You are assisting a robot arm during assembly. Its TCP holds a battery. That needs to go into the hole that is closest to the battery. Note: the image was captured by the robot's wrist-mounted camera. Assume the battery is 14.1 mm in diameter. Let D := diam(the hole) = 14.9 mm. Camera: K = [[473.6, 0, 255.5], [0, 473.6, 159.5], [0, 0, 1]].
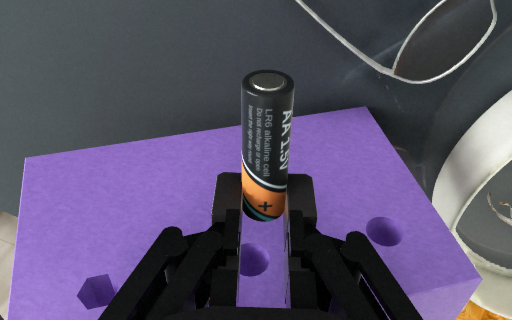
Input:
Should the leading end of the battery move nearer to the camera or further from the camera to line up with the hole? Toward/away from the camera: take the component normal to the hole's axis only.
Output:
Further

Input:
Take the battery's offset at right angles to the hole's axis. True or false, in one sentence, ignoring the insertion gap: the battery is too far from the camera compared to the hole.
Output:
False, it is not too far from the camera.

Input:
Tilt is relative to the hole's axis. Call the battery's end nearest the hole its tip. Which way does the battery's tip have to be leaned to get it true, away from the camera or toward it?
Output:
Away

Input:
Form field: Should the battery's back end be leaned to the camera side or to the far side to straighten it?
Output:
The back end should be leaned 5.1° to the camera side.

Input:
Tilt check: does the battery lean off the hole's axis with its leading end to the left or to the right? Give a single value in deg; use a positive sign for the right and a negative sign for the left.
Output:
0.7

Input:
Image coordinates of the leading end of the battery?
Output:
(263, 209)

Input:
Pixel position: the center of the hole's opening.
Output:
(250, 259)

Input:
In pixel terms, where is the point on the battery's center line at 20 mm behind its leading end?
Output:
(265, 163)

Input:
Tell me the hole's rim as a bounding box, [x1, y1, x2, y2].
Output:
[230, 243, 269, 276]

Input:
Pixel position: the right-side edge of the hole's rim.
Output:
(269, 260)

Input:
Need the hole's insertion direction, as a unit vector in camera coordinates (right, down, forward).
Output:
[-0.02, 0.71, 0.70]

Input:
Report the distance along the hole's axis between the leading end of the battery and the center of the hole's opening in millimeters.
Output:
33.7 mm

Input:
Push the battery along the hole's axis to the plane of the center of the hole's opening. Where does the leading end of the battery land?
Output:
(260, 266)
